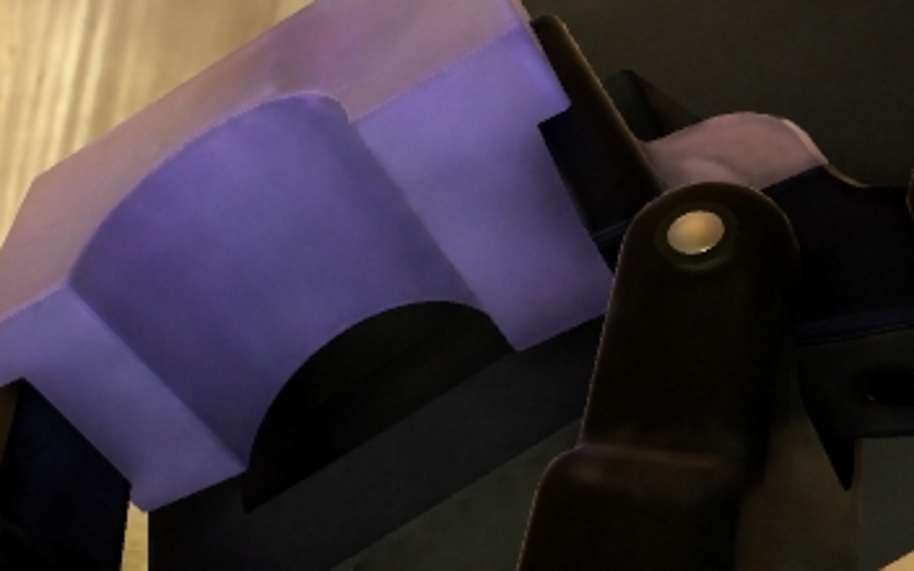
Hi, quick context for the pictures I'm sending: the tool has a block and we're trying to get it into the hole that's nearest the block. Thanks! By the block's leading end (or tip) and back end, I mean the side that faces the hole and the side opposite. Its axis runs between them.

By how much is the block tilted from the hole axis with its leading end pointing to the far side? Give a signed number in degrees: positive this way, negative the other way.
1
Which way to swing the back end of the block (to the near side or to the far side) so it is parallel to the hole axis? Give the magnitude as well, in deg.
Far side, 1°
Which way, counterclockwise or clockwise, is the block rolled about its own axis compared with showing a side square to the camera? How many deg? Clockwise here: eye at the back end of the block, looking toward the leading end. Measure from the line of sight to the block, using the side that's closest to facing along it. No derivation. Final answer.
Clockwise, 21°
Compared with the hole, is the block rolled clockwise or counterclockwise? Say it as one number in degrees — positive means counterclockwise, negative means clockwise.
-11
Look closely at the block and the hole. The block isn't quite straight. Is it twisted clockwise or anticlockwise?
clockwise
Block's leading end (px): (373, 310)
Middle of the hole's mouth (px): (453, 272)
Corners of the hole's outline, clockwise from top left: (221, 337), (624, 66), (790, 177), (244, 521)
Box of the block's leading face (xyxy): [141, 113, 683, 522]
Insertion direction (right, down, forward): [0.58, 0.72, 0.38]
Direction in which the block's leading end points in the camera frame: [0.57, 0.72, 0.40]
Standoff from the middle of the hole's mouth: 2.0 mm
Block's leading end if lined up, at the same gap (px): (445, 262)
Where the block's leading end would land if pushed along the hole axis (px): (381, 319)
